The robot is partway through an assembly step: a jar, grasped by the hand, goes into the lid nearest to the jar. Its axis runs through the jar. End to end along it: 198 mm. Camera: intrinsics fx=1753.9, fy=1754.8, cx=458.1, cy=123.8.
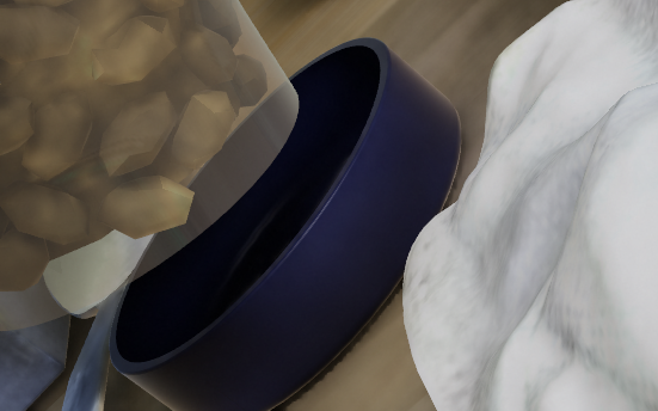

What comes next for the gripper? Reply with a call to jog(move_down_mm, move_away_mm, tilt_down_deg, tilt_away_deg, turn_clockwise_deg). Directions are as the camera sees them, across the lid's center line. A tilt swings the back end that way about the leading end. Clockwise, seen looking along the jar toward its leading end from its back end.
jog(-11.0, -1.8, 15, 5, 0)
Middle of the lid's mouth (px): (245, 198)
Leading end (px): (132, 199)
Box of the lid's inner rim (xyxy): [116, 45, 380, 362]
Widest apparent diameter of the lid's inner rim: 399 px
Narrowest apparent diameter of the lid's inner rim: 114 px
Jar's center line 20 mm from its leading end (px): (57, 97)
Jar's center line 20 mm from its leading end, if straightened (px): (29, 120)
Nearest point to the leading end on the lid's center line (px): (179, 145)
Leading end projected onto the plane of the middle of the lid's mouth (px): (199, 251)
